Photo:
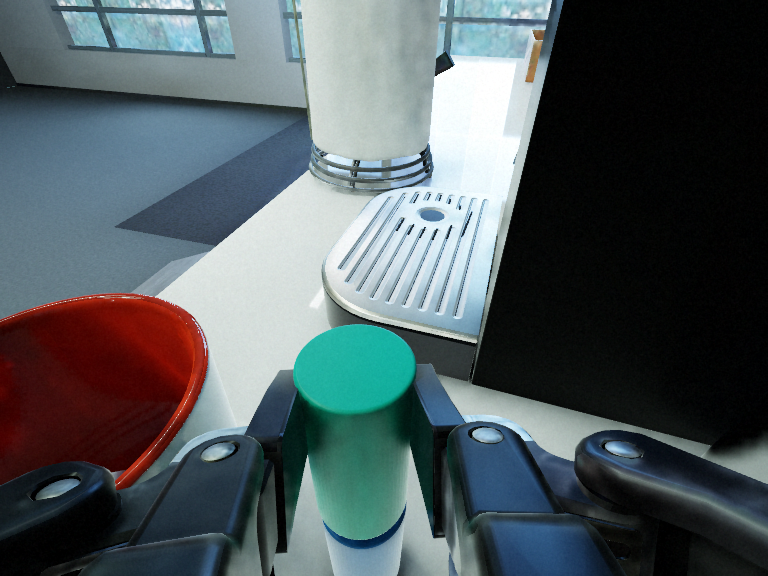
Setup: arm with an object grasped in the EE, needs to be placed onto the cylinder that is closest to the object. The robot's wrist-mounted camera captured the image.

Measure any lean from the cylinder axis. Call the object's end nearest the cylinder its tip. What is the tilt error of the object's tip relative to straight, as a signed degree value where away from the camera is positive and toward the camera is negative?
-4°
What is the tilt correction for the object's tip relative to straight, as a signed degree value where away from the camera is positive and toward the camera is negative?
+4°
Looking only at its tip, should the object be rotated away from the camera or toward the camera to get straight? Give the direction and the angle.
Away from the camera, 4°
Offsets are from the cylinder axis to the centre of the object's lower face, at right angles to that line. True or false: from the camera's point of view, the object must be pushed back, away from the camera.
True
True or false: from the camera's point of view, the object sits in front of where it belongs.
True
